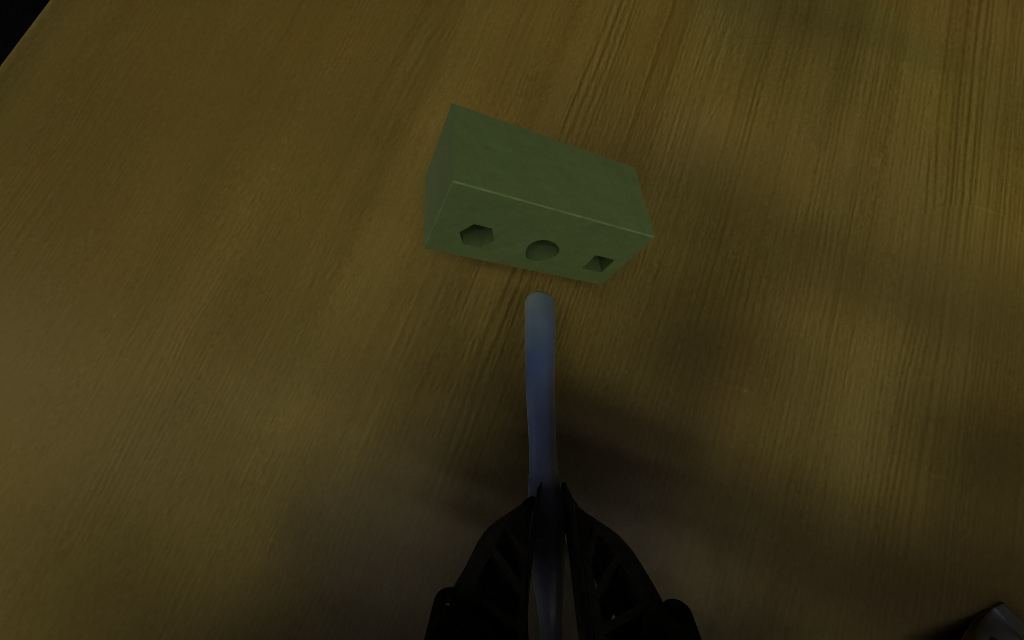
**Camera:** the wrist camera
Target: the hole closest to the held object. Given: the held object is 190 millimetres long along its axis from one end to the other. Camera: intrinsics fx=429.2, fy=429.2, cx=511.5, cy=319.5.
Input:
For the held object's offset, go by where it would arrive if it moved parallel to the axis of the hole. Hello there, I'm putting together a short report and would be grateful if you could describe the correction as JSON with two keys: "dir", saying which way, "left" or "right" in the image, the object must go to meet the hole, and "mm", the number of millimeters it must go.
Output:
{"dir": "right", "mm": 4.1}

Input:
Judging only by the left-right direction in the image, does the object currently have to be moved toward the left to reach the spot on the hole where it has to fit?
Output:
No

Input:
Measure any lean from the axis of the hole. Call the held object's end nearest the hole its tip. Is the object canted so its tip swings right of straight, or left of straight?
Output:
Right

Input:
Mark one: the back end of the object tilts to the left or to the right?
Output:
left

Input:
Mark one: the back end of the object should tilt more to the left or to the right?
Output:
right

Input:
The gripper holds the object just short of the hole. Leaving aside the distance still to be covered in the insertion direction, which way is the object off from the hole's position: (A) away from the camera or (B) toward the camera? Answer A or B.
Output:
A

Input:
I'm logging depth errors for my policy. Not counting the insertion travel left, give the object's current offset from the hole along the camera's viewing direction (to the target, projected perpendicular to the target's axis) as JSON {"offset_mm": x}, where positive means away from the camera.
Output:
{"offset_mm": 9.7}
